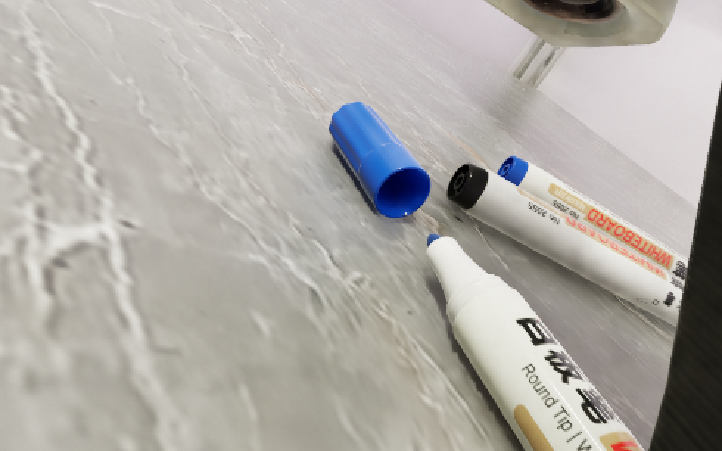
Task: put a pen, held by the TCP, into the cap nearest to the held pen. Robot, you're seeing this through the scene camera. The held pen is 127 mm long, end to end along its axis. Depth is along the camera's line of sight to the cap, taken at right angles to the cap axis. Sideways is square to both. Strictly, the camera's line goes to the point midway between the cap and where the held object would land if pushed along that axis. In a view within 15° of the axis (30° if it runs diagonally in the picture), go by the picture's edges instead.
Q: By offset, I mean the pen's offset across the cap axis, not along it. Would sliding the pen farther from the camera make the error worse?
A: No
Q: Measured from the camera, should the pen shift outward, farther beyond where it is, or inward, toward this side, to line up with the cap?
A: Outward
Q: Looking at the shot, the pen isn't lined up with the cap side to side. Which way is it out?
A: Left
